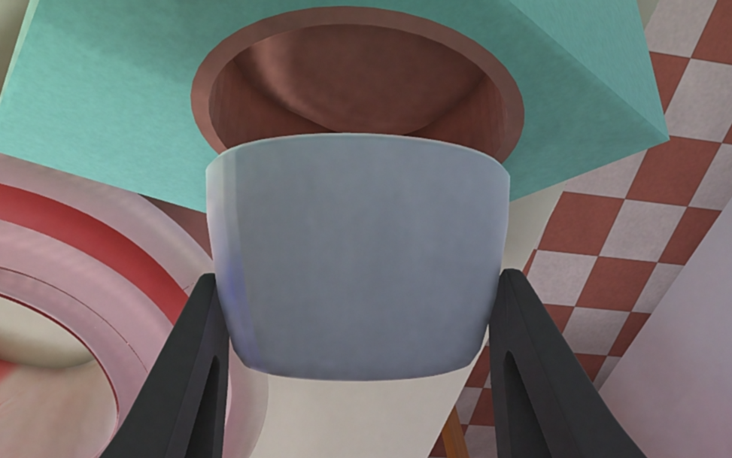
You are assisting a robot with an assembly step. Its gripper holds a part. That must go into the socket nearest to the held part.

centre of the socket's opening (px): (358, 142)
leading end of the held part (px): (359, 178)
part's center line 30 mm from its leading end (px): (358, 318)
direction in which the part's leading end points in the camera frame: [0.01, -1.00, 0.09]
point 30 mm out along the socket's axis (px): (357, 269)
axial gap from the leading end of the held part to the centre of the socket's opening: 9 mm
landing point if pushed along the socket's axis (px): (359, 140)

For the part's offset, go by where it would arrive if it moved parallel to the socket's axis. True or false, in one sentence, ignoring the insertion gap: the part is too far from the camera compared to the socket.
False, it is not too far from the camera.

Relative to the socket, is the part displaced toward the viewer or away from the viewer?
Toward the viewer

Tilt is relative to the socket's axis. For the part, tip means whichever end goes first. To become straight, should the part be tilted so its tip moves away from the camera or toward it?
It should be tilted so its tip moves away from the camera.

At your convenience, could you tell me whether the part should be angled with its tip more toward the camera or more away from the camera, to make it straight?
Away
